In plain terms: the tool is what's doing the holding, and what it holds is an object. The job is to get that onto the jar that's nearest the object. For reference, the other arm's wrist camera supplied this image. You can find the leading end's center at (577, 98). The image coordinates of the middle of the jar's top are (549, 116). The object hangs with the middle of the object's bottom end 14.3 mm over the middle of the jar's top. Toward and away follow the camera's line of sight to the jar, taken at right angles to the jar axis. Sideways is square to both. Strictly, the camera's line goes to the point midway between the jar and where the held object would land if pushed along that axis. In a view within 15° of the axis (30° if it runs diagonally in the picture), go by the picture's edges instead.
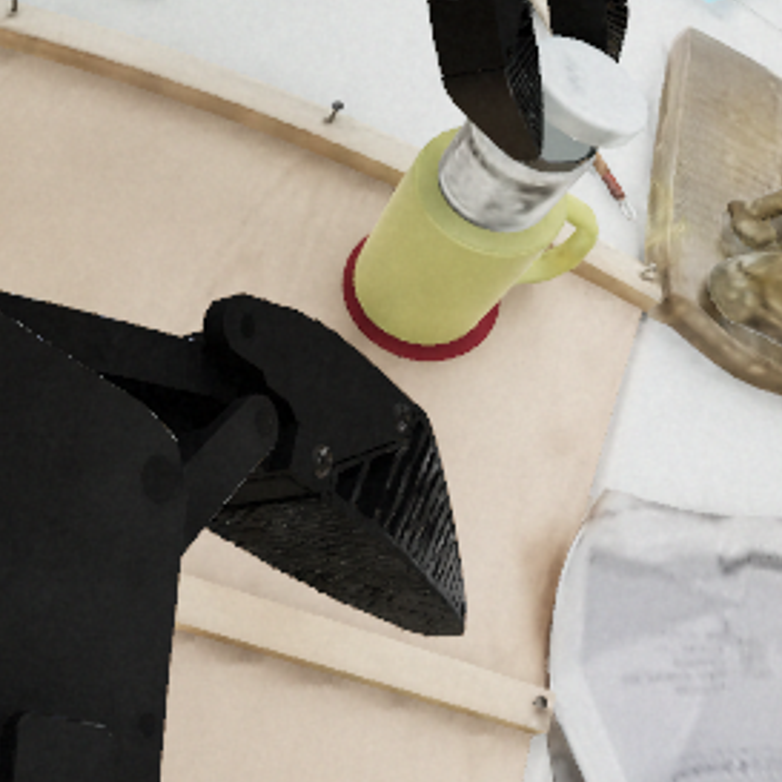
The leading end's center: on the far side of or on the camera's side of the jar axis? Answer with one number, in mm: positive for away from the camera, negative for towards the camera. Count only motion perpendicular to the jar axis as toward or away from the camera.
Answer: 3.6

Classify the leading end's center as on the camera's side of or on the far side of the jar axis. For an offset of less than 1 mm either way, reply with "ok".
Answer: Far side

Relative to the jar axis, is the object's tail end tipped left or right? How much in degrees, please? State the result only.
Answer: Right, 2°

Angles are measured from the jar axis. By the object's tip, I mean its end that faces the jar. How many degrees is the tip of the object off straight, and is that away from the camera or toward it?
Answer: 12°, toward the camera

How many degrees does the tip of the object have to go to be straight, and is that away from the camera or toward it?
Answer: 12°, away from the camera

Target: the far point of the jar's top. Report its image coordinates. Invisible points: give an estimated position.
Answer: (575, 86)

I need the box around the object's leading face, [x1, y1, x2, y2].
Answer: [517, 51, 634, 148]

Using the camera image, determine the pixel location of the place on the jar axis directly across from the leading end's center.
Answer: (565, 97)

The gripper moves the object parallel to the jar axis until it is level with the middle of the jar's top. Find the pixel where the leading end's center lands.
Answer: (560, 117)
